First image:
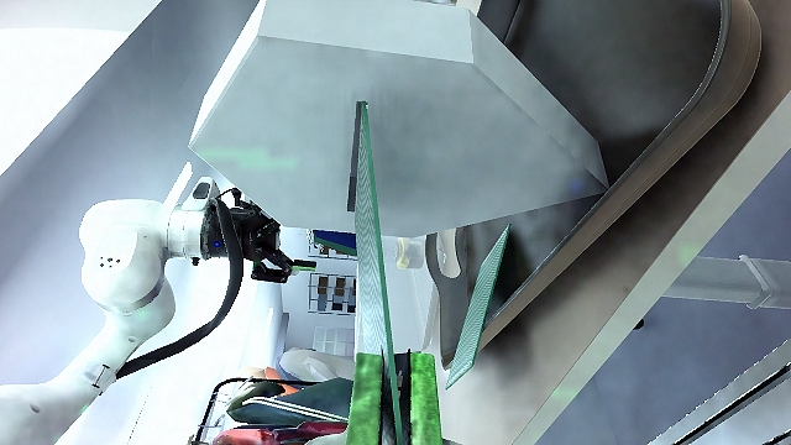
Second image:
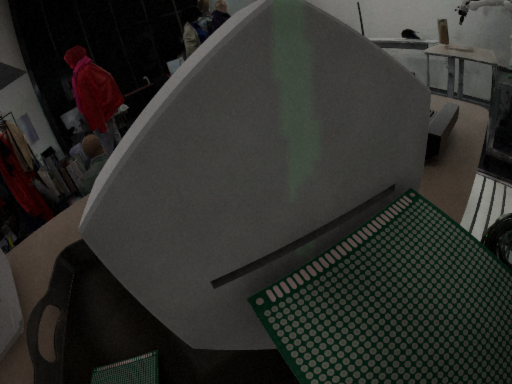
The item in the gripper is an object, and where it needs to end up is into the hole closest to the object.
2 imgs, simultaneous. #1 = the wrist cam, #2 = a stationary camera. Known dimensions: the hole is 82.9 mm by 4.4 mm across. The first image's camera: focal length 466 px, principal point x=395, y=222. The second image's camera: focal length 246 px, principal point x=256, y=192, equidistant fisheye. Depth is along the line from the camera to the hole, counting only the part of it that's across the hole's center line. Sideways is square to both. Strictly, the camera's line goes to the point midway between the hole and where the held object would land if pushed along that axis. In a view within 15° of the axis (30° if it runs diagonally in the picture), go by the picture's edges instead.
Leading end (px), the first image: x=359, y=168
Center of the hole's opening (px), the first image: x=355, y=165
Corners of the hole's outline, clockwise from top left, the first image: x=356, y=101, x=367, y=102, x=354, y=212, x=346, y=211
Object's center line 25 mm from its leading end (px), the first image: x=363, y=214
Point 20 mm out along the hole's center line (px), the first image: x=352, y=201
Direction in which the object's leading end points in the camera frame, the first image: [-0.11, -0.83, 0.54]
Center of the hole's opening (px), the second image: x=318, y=232
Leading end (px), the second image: x=345, y=237
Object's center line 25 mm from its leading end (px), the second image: x=394, y=286
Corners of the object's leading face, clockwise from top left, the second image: x=246, y=297, x=410, y=187, x=409, y=189, x=247, y=299
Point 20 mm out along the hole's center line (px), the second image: x=354, y=268
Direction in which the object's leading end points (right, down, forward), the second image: [-0.47, -0.54, 0.70]
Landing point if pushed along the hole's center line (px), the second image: x=334, y=227
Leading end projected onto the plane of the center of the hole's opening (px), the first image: x=360, y=156
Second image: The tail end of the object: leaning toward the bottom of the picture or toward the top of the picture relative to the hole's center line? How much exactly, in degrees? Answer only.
1 degree down
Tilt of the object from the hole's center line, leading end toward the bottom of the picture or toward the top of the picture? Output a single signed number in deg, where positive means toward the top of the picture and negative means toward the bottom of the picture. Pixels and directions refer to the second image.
1
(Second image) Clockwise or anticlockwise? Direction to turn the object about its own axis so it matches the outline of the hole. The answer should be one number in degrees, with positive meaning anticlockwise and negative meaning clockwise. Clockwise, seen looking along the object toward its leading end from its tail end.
-1
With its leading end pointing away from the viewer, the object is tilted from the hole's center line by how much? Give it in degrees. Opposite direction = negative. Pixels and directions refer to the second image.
-8
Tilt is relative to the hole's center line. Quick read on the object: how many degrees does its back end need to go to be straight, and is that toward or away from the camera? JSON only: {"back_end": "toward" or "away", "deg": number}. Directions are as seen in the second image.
{"back_end": "toward", "deg": 8}
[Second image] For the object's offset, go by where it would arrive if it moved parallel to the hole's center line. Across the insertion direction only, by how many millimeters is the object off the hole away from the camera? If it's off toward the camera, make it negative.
+4.8 mm
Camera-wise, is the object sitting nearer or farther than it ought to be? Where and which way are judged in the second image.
farther
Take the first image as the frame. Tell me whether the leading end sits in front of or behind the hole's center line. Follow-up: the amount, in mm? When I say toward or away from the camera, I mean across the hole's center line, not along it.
6.9 mm in front
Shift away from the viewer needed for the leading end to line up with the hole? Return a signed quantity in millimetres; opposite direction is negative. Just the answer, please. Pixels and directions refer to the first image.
6.9
